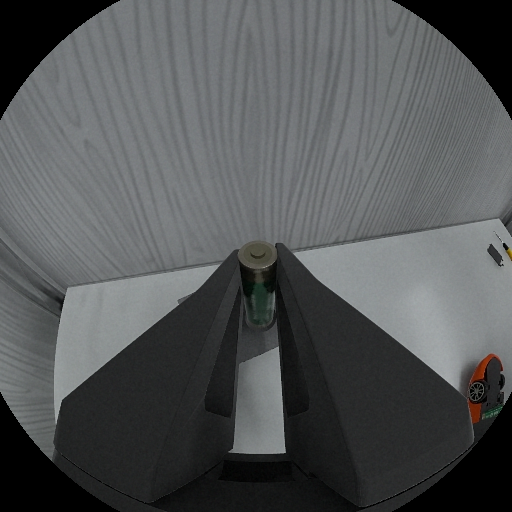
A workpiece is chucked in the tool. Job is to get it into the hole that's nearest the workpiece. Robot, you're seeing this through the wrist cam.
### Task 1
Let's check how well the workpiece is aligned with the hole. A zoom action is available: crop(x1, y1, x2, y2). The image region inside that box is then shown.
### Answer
crop(170, 240, 320, 390)
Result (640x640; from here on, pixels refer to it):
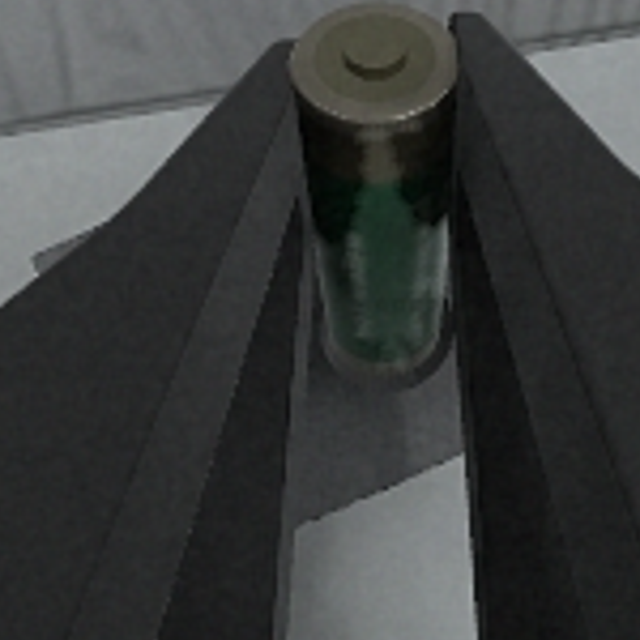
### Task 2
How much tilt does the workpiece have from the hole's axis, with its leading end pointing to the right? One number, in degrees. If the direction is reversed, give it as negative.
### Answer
+1
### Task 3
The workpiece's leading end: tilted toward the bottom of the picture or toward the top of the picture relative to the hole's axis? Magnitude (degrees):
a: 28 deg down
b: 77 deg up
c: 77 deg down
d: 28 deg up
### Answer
a
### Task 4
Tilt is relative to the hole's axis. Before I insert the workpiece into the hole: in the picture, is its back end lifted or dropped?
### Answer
Lifted
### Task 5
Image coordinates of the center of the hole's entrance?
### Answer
(386, 328)
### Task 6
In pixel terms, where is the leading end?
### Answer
(384, 328)
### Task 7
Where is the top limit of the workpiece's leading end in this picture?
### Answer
(384, 280)
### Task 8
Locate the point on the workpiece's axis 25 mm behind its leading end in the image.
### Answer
(380, 220)
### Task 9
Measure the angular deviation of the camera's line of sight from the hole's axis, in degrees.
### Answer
2
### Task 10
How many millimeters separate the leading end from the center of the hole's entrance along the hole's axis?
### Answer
Hard to tell when looking along the axis: about 0 to 12 mm. A look from the side would help.
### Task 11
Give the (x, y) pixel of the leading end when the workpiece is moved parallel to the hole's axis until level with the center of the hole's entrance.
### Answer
(383, 327)
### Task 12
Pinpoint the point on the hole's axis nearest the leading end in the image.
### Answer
(387, 329)
